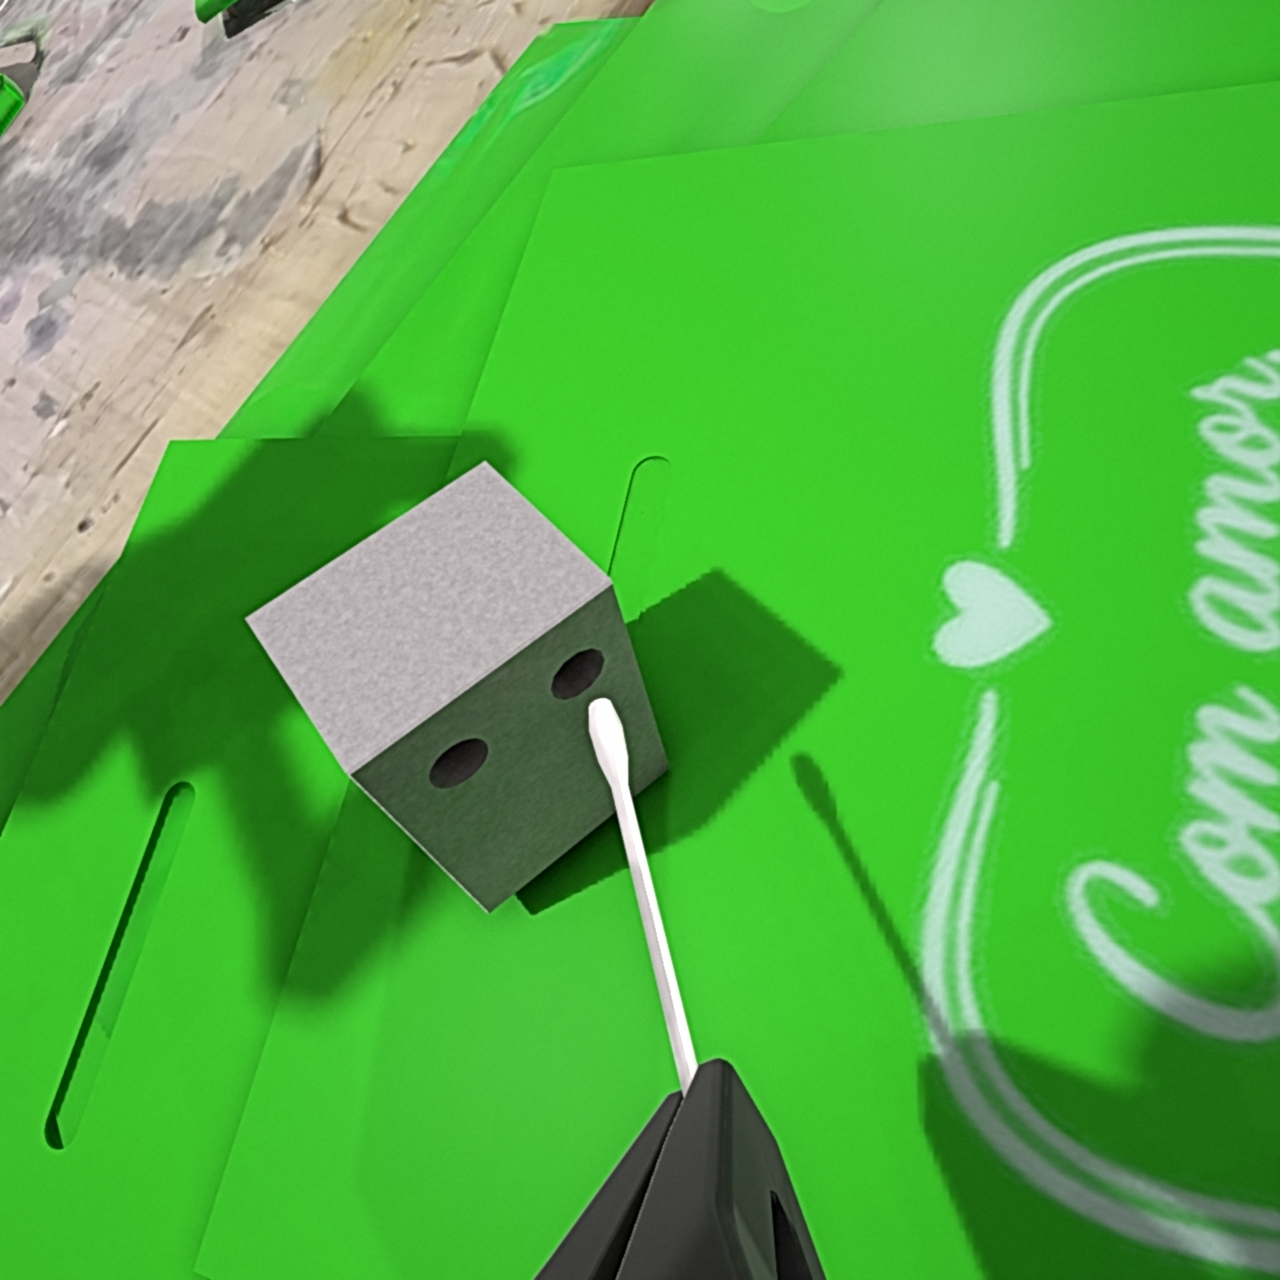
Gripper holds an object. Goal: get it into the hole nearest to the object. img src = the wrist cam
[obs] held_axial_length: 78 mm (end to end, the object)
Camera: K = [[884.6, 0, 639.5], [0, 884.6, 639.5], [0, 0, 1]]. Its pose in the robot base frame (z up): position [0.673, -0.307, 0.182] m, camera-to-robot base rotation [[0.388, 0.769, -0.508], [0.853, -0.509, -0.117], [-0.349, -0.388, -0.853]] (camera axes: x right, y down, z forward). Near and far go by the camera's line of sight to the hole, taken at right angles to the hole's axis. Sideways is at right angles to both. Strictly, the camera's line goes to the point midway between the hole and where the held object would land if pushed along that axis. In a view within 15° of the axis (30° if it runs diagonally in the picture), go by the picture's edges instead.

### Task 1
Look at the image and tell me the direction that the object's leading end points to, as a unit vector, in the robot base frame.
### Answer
[-0.98, 0.12, -0.16]

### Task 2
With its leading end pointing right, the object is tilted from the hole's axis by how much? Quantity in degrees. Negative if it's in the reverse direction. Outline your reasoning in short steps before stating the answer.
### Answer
Leading end at [598, 699]
50 mm back along its center line: [679, 1033]
If it were straight, that would be at [835, 952]
The difference has a component of 166.6 px left
At about 8.32 px/mm, that's 166.6 / 8.32 = 20.0 mm
Its rear end leans asin(20.0 / 50) = 24° that way, so its leading end points right
Final answer: 24

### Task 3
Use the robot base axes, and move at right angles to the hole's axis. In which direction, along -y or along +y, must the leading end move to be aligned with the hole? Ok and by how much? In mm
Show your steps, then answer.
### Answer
Move right ≈ 0.3 mm, along [-0.28, 0.96, -0.06]
Move farther from the camera ≈ 0.5 mm, along [0.02, -0.05, -1.00]
y: 0.3 × 0.96 + 0.5 × -0.05 = 0.3 mm
Final answer: +y, 0.3 mm

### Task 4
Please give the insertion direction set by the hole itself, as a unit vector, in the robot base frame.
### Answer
[-0.96, -0.28, 0.00]

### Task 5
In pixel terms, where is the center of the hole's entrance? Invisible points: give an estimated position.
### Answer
[578, 674]

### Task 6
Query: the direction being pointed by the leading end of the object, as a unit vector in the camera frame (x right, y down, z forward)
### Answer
[-0.22, -0.75, 0.62]

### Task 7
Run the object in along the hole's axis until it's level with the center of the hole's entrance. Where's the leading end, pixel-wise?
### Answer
[575, 674]

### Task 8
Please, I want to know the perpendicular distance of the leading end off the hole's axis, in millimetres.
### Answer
0.5 mm
